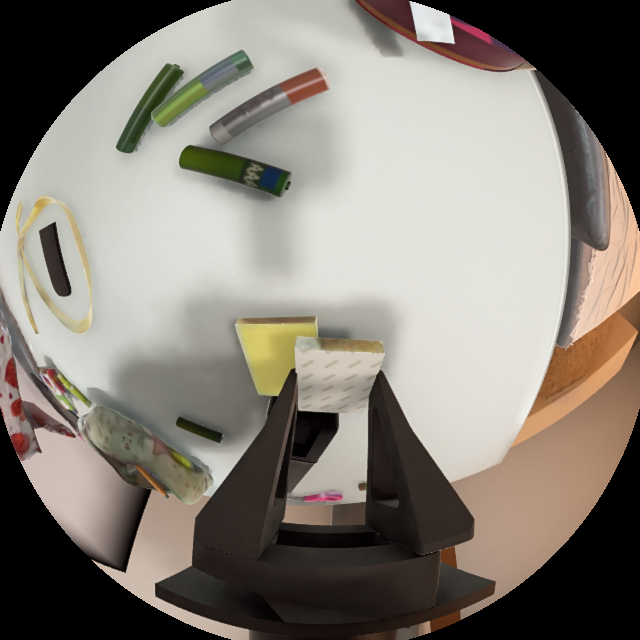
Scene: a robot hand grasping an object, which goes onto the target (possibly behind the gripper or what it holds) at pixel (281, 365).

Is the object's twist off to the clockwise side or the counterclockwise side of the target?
clockwise
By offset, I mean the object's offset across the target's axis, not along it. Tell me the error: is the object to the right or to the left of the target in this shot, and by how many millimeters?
To the right, 26.8 millimeters
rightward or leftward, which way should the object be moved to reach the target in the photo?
leftward
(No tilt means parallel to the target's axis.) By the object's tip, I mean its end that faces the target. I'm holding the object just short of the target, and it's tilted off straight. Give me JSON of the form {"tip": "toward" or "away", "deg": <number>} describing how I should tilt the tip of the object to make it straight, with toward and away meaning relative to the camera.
{"tip": "away", "deg": 6}
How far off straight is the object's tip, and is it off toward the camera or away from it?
6°, toward the camera
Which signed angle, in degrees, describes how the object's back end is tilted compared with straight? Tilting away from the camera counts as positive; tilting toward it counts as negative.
+6°
